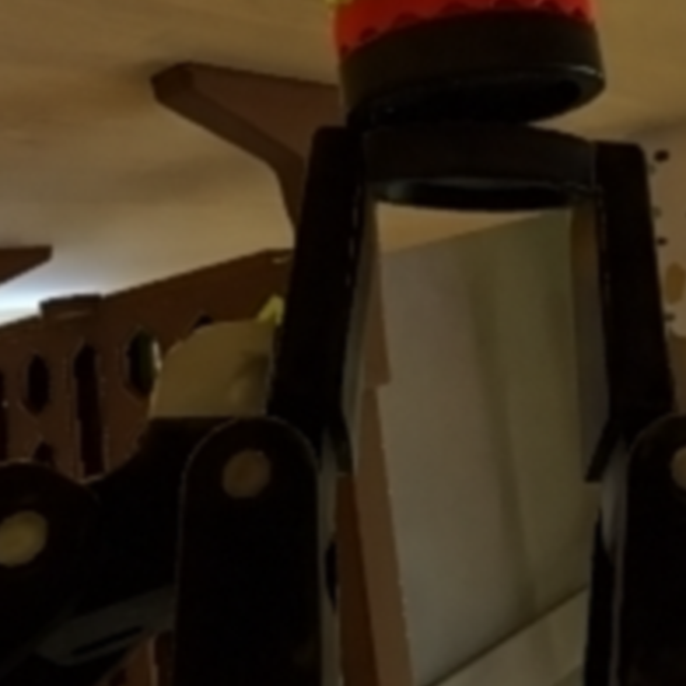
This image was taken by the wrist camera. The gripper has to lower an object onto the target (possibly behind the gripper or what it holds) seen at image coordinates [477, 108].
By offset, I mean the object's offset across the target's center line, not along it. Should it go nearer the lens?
Yes
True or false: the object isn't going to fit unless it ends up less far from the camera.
True
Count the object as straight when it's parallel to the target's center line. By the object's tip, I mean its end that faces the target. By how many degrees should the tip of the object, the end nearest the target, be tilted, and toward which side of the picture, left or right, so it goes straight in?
10.6° to the left
